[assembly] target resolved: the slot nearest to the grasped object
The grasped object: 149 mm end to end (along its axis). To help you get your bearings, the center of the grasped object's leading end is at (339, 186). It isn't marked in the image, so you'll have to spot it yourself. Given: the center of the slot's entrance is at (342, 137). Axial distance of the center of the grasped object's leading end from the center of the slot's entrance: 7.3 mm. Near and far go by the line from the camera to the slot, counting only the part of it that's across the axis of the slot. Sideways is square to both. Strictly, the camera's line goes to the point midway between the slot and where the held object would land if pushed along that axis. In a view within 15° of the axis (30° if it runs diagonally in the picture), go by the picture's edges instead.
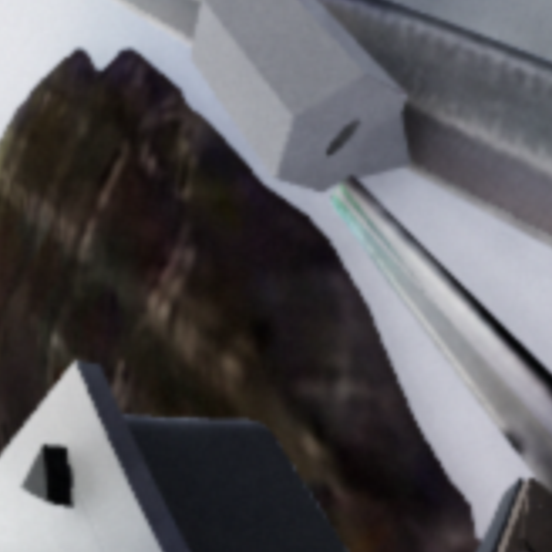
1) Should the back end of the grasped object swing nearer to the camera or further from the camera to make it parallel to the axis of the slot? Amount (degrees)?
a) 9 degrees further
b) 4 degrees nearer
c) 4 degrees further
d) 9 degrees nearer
c

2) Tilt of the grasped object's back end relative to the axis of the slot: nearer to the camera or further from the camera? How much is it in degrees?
4 degrees nearer

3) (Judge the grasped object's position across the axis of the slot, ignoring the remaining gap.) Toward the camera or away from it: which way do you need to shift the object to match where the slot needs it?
Toward

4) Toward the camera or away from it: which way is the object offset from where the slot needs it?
Away

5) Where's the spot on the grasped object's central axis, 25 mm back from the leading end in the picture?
(406, 265)

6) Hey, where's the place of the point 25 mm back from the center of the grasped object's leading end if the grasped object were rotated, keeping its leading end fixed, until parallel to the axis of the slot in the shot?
(405, 270)

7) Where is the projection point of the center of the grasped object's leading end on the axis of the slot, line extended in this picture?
(361, 159)

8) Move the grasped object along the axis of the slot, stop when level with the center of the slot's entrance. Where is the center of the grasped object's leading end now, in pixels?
(321, 163)
